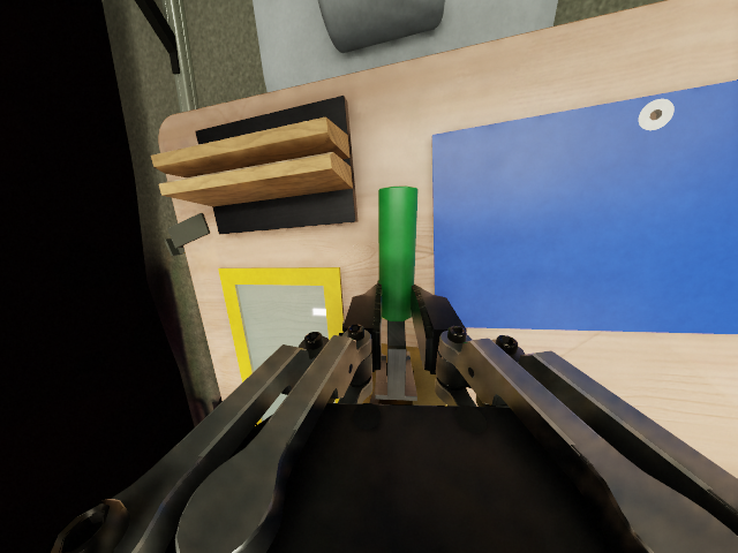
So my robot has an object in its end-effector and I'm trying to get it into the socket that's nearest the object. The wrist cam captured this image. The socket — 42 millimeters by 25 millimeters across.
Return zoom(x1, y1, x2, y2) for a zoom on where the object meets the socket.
zoom(240, 120, 560, 440)
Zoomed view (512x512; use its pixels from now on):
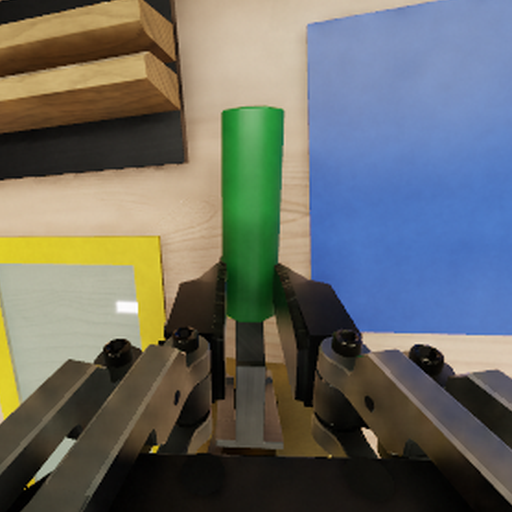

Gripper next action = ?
Roll the object 9 degrees clockwise, as seen from its tail end. Then guide it straight in.

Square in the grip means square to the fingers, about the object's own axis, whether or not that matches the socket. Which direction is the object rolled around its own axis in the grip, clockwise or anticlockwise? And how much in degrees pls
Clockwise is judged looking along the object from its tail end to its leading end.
0 degrees

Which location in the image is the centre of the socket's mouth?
(246, 421)

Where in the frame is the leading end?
(246, 407)

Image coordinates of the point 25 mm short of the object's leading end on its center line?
(247, 354)

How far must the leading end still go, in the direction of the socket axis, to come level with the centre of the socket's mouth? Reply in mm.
6.5 mm

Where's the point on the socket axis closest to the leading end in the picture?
(246, 408)

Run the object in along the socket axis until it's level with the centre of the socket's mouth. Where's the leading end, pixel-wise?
(246, 421)
